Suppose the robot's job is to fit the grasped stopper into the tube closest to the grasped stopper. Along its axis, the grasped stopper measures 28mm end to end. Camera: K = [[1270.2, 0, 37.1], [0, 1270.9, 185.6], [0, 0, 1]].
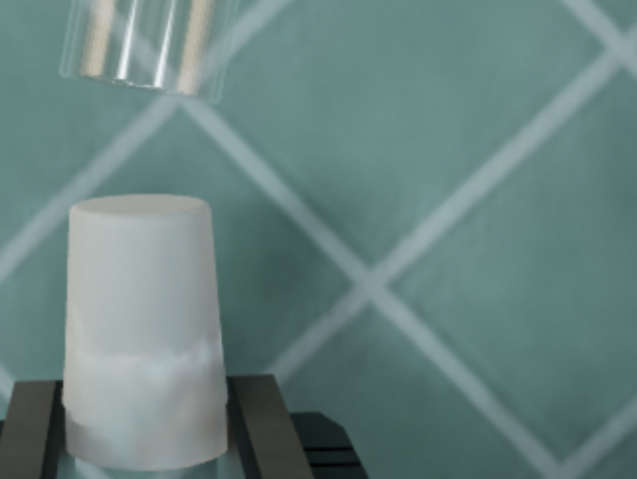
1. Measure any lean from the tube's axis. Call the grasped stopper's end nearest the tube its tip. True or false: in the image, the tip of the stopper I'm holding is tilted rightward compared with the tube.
False

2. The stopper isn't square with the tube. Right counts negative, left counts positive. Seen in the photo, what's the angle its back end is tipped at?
-12°

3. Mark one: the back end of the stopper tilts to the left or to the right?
right

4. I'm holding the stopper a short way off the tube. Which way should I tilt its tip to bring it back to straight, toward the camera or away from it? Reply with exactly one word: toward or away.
away

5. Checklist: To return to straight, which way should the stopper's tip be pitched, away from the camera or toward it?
The tip should be pitched 4° away from the camera.

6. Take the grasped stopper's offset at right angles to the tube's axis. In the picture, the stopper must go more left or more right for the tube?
More left

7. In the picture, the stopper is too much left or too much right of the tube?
Too much right

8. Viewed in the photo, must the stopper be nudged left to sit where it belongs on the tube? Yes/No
Yes
